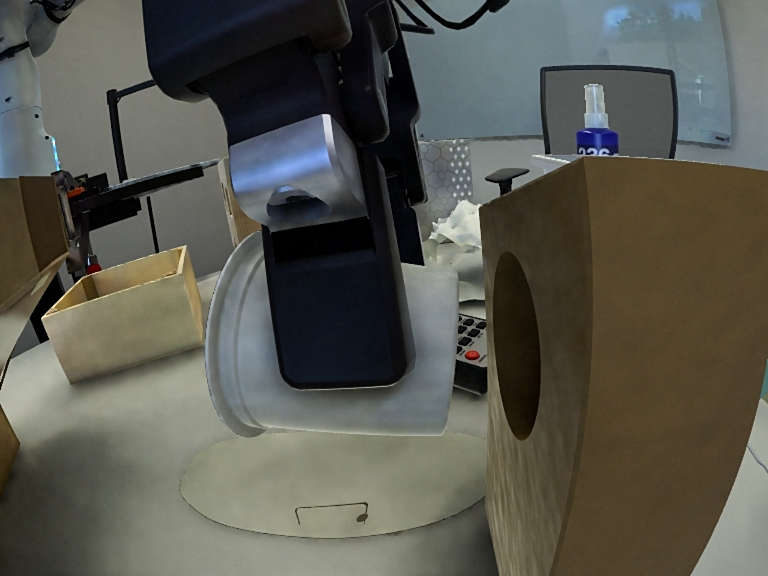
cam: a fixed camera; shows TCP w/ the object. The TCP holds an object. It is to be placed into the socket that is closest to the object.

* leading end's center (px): [451, 353]
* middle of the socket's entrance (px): [511, 346]
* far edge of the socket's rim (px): [494, 348]
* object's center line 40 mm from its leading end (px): [281, 336]
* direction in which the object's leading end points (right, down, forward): [0.99, 0.07, -0.14]
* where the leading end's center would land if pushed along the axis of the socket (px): [511, 347]

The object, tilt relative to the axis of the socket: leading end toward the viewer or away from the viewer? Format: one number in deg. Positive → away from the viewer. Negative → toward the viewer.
-1

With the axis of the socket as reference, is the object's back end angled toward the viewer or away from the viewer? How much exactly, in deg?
away, 1°

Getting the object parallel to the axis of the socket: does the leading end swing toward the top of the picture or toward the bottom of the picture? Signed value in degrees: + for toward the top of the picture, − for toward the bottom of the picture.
9

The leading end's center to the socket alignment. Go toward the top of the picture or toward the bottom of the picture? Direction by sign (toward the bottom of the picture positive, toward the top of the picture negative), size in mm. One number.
-0.4
